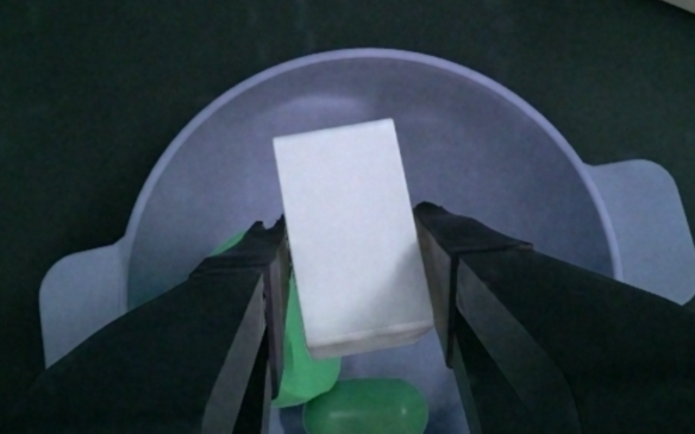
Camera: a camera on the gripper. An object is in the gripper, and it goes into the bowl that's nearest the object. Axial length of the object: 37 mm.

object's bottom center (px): (347, 265)
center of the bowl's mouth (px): (371, 278)
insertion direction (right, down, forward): [-0.01, 0.26, 0.97]
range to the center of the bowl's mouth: 18.8 cm

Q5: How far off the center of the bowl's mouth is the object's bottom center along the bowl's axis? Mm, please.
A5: Unclear when looking along the axis: about 16 to 36 mm. A side view would help.
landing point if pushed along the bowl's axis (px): (345, 281)

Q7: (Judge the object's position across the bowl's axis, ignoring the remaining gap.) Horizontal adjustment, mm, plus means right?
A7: 6.1 mm

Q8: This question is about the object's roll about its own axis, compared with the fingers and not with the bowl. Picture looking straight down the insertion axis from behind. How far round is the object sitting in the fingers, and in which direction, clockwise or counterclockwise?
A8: 6.5° counterclockwise
